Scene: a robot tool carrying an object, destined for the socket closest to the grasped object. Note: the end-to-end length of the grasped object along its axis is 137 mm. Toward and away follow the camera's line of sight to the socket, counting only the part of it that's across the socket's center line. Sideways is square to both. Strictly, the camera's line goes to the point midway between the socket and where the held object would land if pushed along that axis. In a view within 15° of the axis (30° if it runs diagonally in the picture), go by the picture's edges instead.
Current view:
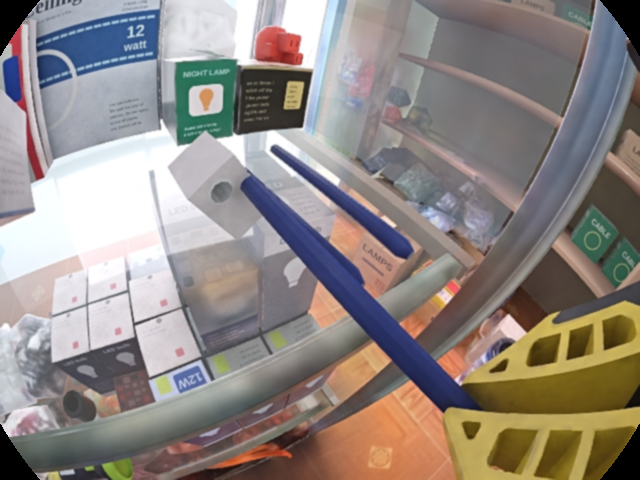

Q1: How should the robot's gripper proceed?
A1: Tilt the object's rear end 3.8 deg toward the top of the picture and 9.2 deg toward the viewer, pivoting on its leading end. Move the object 9.8 mm toward the bottom of the picture and 5.3 mm toward the viewer. Then slide it straight in.
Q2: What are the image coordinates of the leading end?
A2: (248, 183)
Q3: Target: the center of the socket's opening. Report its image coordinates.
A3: (221, 192)
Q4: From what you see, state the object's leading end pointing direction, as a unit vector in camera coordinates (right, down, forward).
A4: [-0.65, -0.68, 0.33]
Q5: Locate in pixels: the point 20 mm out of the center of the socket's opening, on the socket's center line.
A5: (246, 219)
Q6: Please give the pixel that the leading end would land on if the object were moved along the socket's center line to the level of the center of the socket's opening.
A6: (246, 181)
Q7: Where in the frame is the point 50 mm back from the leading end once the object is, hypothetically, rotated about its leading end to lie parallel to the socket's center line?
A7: (336, 263)
